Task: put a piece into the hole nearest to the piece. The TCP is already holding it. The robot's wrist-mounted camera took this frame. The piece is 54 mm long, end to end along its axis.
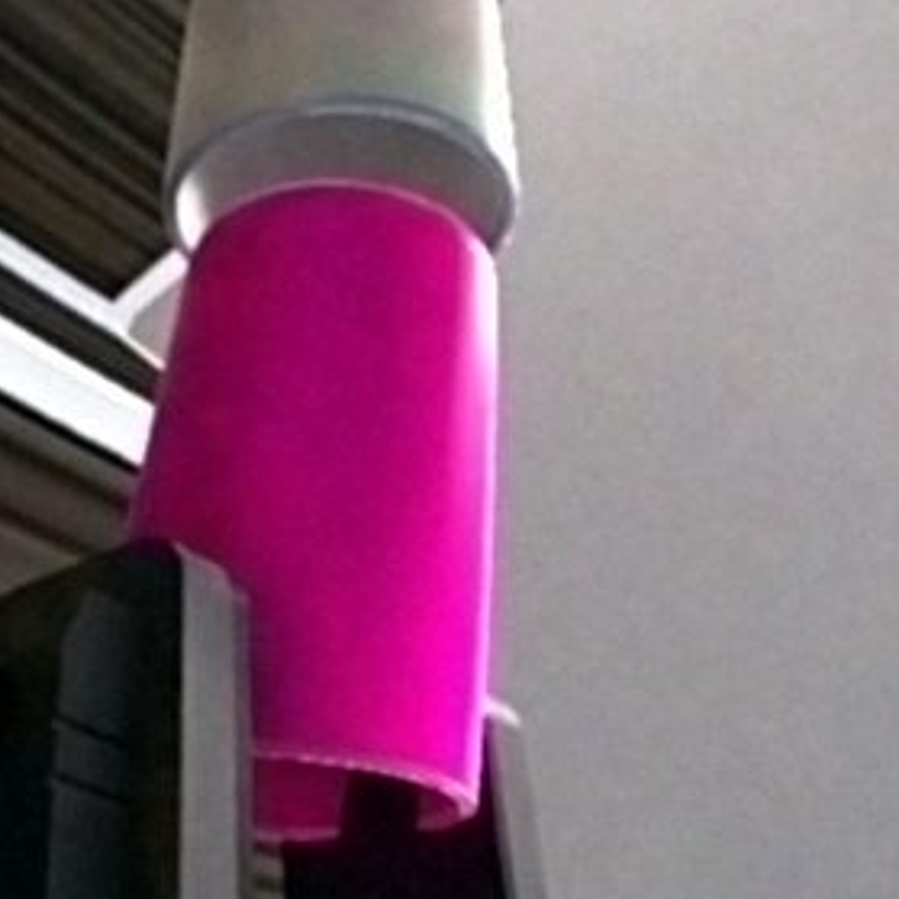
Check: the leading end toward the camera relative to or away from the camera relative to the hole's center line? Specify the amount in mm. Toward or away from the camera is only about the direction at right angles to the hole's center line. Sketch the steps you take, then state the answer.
Leading end at (344, 255), hole at (340, 219)
Gap along the axis ≈ 5.6 mm
Pushed straight in, it lands at (343, 210)
Its miss has a component of 9.2 px toward the camera
Scale that way ≈ 5.93 px/mm
Offset = 9.2 / 5.93 = 1.6 mm
Final answer: Toward, 1.6 mm

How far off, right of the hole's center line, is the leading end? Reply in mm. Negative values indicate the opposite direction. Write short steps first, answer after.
Leading end at (344, 255), hole at (340, 219)
Gap along the axis ≈ 5.6 mm
Pushed straight in, it lands at (343, 210)
Its miss has a component of 3.4 px right
Scale that way ≈ 9.98 px/mm
Offset = 3.4 / 9.98 = 0.3 mm
Final answer: 0.3

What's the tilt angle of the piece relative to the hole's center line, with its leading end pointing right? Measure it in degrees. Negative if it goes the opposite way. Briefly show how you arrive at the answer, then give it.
Leading end at (344, 255)
50 mm back along its center line: (295, 753)
If it were straight, that would be at (344, 754)
The difference has a component of 49.0 px left
At about 12.87 px/mm, that's 49.0 / 12.87 = 3.8 mm
Its rear end leans asin(3.8 / 50) = 4° that way, so its leading end points right
Final answer: 4
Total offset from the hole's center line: 1.6 mm
